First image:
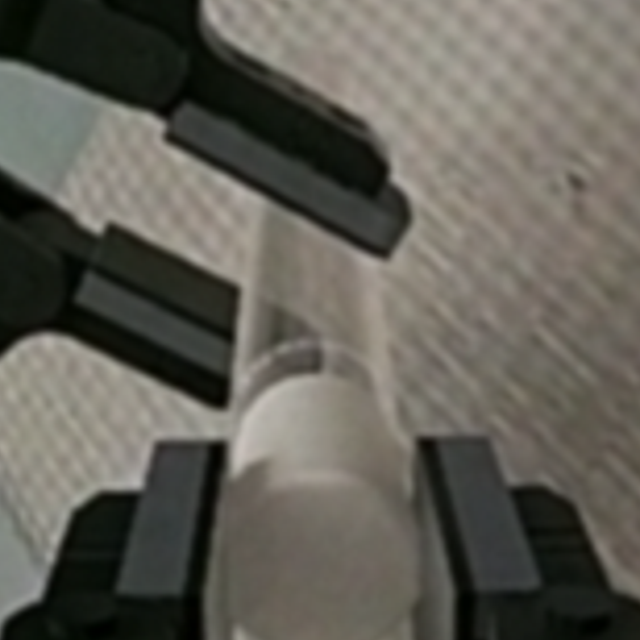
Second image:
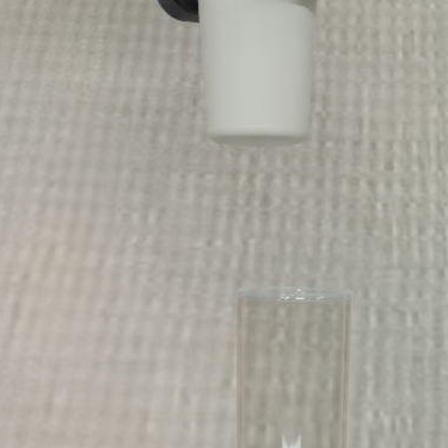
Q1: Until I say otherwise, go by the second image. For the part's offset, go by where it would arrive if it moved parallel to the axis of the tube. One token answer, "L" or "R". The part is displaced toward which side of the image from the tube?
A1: L
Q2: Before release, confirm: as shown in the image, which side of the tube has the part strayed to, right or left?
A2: Left
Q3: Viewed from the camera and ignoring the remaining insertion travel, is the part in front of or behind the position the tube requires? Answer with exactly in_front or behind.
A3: in_front
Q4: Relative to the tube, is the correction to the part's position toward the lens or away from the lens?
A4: Away from the lens
